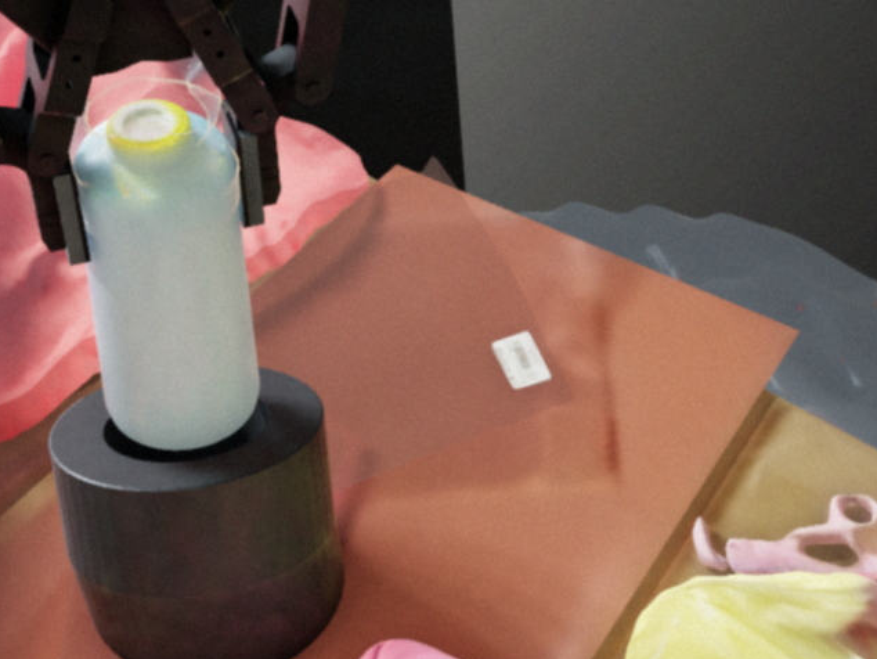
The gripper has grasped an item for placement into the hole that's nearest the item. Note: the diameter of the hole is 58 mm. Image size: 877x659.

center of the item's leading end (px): (183, 399)
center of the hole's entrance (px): (186, 422)
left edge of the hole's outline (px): (103, 434)
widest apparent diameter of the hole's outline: 167 px
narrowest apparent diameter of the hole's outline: 74 px
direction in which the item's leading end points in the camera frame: [0.03, 0.71, 0.70]
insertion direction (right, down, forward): [0.08, 0.89, 0.44]
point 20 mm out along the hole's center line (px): (179, 371)
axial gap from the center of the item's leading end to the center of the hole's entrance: 8.9 mm
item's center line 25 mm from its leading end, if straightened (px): (174, 334)
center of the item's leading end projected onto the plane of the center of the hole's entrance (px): (186, 422)
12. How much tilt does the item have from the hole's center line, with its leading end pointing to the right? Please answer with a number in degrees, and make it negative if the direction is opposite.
0
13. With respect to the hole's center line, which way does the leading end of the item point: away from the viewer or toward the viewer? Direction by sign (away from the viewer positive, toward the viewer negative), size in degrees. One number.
18
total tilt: 18 deg
